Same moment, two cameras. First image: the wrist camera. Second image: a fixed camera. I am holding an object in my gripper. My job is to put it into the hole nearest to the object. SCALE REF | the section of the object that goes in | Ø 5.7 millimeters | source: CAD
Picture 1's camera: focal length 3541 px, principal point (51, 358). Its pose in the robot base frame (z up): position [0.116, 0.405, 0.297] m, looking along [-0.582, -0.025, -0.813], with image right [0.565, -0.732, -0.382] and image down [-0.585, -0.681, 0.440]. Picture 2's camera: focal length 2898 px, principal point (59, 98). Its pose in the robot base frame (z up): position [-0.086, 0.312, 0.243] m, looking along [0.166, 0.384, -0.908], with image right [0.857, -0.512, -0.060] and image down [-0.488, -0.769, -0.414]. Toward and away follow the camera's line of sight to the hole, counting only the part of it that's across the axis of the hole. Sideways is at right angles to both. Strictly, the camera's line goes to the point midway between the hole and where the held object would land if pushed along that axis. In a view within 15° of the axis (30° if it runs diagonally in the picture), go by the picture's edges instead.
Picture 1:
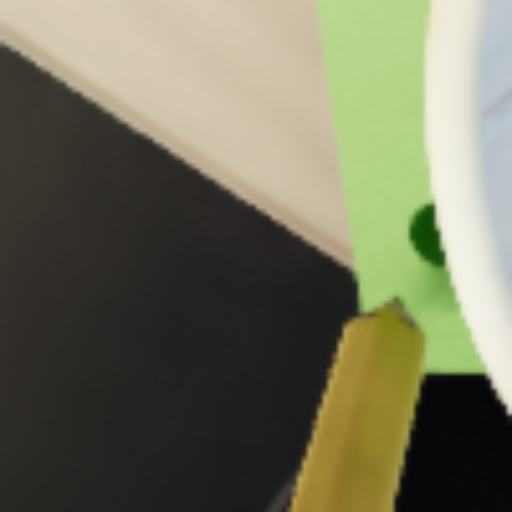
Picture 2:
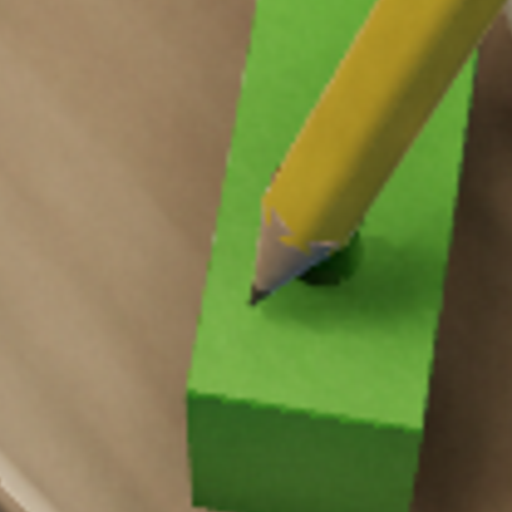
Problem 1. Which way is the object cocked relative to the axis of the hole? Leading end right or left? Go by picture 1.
Left

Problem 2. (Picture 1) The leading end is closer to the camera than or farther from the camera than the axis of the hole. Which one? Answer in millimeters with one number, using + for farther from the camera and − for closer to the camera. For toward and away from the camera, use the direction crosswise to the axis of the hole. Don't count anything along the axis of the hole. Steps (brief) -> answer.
Picture 1: leading end at (397, 299), hole at (443, 235)
Picture 2: leading end at (251, 304), hole at (323, 249)
Let g be the gap along the axis, d the offset away from picture 1's camera, and s the offset to the right in picture 1
s ≈ -0.1 mm
In picture 1 it looks 6.9 mm out along the axis: 0.5 g + 0.86 d = 6.9
In picture 2 it looks -4.6 mm out along the axis: 0.37 g - 0.67 d - 0.65 s = -4.6
Solving: g = 0.9 mm, d = 7.5 mm
Answer: 7.5

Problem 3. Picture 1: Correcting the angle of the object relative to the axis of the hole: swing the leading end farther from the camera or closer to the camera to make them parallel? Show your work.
If it were straight, the object would be seen about 31° from end-on
It's seen about 16° from end-on
Its back end leans 31 - 16 = 15° closer to the camera, so its leading end points farther from the camera
Answer: Closer
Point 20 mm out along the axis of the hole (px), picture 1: (372, 336)
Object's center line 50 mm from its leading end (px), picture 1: (349, 481)
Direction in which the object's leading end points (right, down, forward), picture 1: [0.16, -0.29, 0.94]
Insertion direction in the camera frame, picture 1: [0.38, -0.44, 0.81]
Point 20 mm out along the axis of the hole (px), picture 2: (329, 148)
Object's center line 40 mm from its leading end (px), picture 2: (417, 38)
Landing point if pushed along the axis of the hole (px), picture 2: (251, 307)
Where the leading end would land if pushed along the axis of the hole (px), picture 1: (400, 295)
